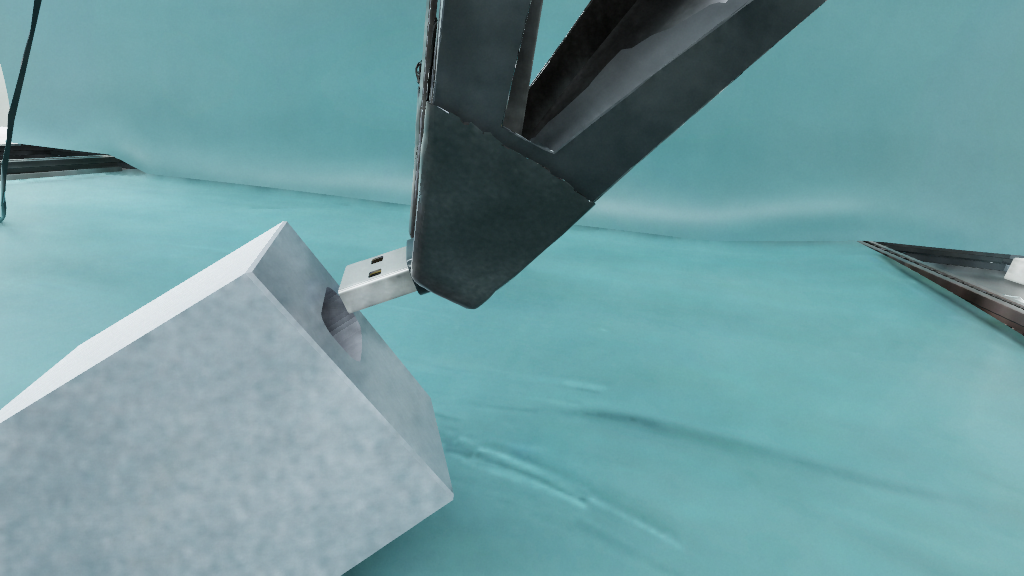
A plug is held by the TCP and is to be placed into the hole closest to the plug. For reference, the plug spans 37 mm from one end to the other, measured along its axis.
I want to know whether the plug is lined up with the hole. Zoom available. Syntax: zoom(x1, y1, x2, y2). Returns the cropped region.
zoom(220, 180, 440, 400)
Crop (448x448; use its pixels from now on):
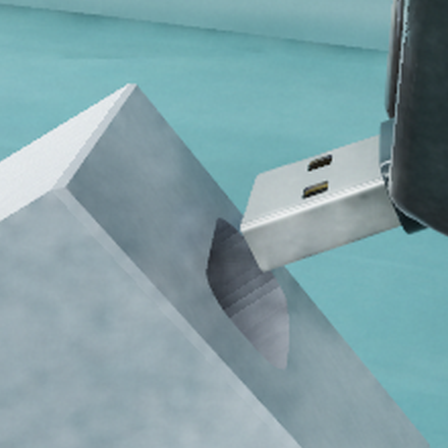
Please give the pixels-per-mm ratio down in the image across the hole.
12.3
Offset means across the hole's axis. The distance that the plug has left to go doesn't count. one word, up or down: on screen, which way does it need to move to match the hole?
down
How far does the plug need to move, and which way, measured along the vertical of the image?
4.4 mm toward the bottom
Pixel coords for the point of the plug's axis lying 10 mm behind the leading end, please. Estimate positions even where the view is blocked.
(372, 183)
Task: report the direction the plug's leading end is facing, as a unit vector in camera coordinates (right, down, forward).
[-0.94, 0.32, -0.07]
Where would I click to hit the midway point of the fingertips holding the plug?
(438, 139)
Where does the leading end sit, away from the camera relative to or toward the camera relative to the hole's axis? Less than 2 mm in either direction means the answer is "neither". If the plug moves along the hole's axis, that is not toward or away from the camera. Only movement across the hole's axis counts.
away
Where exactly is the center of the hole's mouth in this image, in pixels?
(251, 290)
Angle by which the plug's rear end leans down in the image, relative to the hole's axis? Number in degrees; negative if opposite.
13.6
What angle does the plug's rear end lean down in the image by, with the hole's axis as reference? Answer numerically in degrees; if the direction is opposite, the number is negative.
13.6
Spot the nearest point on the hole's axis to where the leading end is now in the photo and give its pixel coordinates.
(281, 271)
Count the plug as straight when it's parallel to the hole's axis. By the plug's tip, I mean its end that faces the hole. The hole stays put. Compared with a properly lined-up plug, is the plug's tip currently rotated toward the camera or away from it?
The tip is rotated 2.3° away from the camera.
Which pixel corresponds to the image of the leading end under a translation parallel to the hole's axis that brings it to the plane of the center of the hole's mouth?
(231, 239)
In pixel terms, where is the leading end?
(260, 221)
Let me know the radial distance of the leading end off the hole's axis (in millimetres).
6.1
